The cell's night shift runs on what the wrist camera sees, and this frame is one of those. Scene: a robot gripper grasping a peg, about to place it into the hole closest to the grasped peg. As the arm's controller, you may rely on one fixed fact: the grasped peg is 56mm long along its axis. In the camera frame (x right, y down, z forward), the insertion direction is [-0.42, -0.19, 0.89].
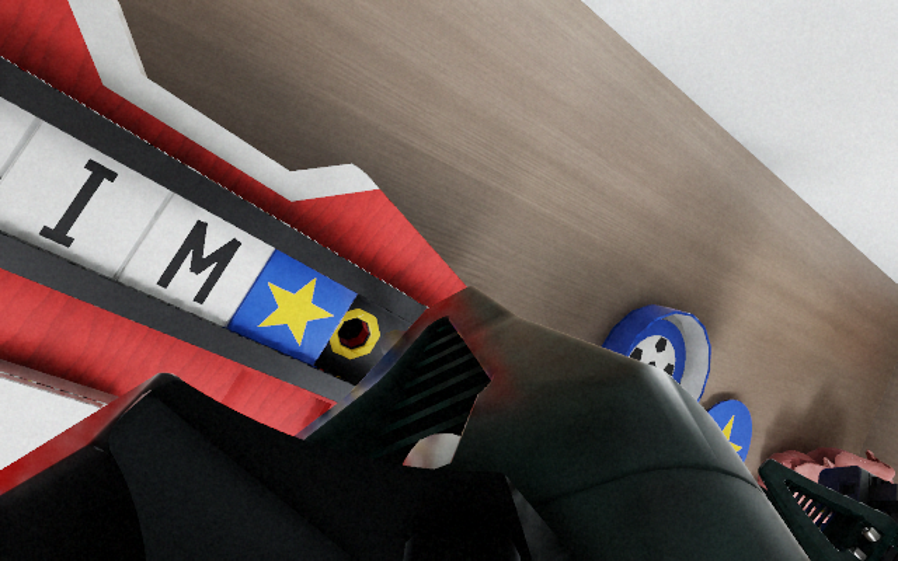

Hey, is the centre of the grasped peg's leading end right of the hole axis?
Yes
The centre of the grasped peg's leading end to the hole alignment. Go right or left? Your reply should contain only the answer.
Left
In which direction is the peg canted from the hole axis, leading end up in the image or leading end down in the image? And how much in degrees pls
Hard to tell from this view: somewhere between 7° down and 43° down. I'd look again from closer, or from another side.
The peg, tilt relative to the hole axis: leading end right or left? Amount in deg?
Unclear from this view: probably between 35° left and 2° right. I'd look again from closer, or from another side.
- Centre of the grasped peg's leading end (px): (390, 343)
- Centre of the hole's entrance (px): (354, 334)
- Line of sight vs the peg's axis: 21°
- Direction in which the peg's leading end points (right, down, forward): [-0.47, 0.07, 0.88]
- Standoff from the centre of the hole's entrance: 12 mm
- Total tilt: 15°
